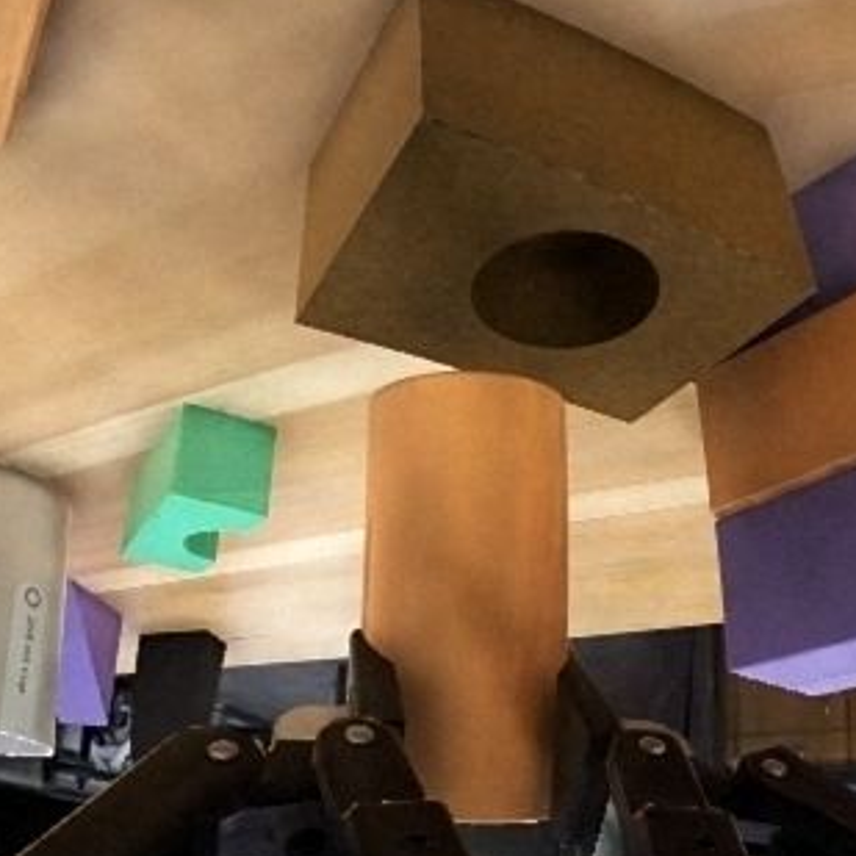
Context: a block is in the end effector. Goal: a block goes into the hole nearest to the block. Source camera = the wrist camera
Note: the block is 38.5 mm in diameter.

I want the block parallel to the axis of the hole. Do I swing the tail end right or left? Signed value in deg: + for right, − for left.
1

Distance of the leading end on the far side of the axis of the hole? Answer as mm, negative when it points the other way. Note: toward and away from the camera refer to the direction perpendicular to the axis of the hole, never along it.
1

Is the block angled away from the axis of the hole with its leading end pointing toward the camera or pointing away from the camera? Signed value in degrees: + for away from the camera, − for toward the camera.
-12
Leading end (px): x=466, y=405
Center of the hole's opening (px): x=565, y=294
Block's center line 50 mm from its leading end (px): x=462, y=670
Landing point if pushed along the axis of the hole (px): x=464, y=301
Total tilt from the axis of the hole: 12 degrees
